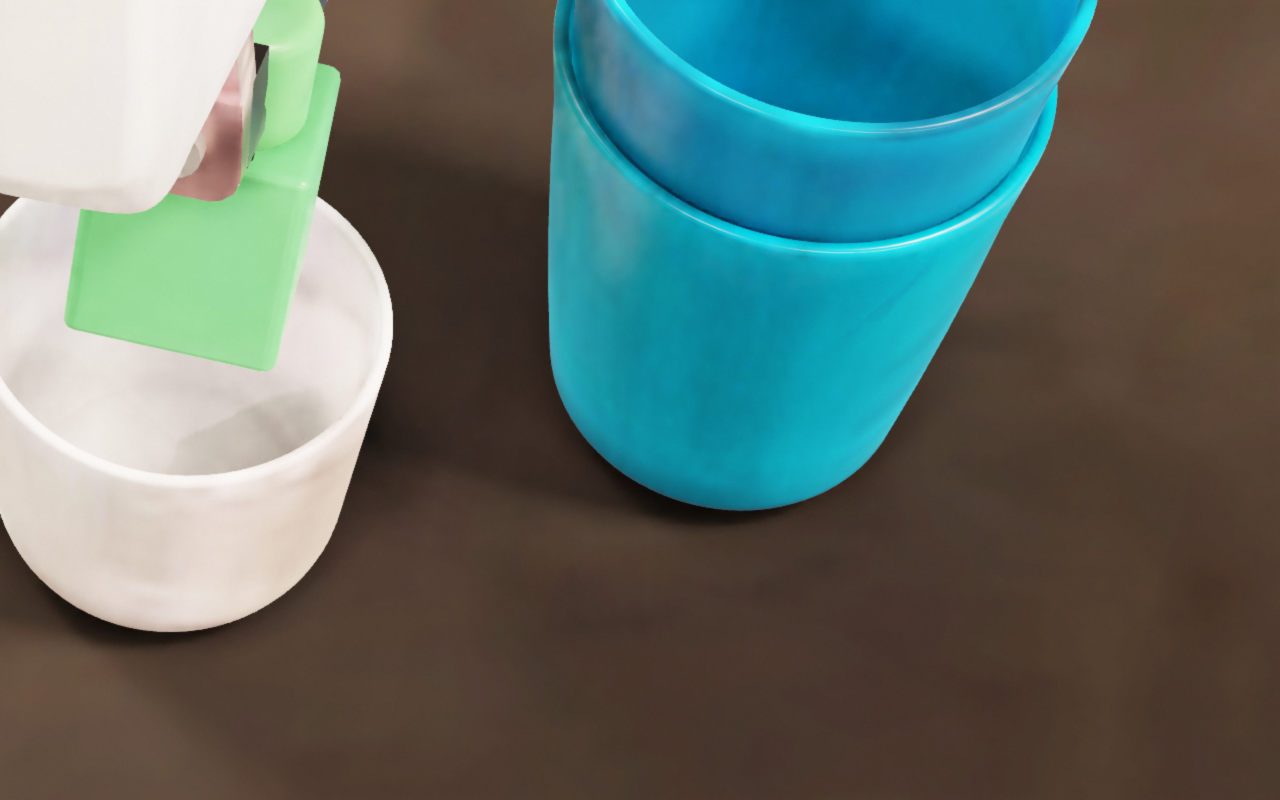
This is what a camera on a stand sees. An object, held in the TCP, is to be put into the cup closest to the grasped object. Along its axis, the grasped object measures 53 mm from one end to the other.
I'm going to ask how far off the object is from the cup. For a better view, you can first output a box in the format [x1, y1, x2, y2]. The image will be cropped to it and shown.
[0, 110, 640, 750]
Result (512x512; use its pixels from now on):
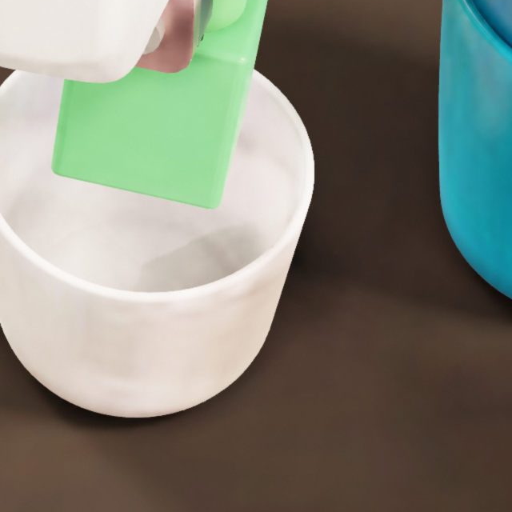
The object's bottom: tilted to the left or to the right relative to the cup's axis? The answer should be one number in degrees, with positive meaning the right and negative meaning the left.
-5
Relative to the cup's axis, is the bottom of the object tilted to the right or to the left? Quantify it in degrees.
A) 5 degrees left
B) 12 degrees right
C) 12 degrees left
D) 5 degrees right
A
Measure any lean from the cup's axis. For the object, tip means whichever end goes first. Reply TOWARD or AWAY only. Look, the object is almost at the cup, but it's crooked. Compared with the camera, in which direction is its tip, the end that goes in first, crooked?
TOWARD
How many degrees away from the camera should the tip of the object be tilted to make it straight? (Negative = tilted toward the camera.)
15°
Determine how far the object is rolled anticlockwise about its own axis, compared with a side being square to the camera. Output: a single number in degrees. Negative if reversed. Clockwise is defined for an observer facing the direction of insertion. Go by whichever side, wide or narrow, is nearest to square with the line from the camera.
-4
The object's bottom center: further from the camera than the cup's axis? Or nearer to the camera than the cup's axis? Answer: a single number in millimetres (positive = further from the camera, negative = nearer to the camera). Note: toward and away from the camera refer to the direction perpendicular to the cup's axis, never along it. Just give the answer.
-0.2
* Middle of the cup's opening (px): (145,160)
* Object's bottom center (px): (148,144)
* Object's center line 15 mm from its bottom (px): (160,80)
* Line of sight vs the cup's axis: 37 degrees
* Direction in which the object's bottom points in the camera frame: [-0.21, 0.76, 0.61]
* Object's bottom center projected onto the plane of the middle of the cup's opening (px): (147,161)
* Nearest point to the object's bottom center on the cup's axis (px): (146,143)
